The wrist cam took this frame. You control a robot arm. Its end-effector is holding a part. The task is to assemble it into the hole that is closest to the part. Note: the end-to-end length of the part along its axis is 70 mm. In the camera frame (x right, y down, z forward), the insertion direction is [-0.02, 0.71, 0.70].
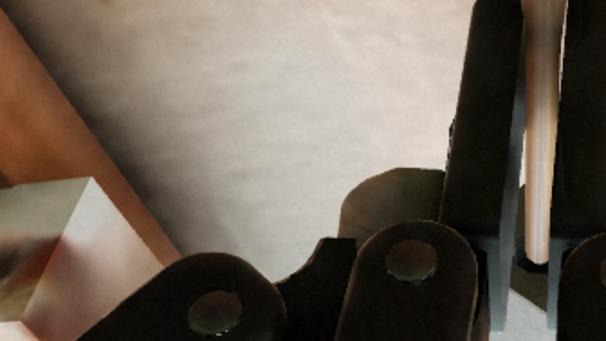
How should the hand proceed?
Swing the part's tail end 7 degrees to the far side, pivoting on its leading end. Shift the part 3 mm to the far side. Then guide it straight in.
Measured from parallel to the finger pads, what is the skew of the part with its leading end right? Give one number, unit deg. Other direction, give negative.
0
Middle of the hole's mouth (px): (539,251)
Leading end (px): (539,265)
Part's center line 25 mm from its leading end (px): (540,175)
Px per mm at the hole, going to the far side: 4.6
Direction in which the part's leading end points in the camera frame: [-0.01, 0.61, 0.79]
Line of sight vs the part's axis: 32 degrees
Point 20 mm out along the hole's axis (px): (542,168)
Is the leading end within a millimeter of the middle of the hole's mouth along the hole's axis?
Yes
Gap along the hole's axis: 1 mm
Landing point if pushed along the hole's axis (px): (539,267)
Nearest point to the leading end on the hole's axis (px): (539,249)
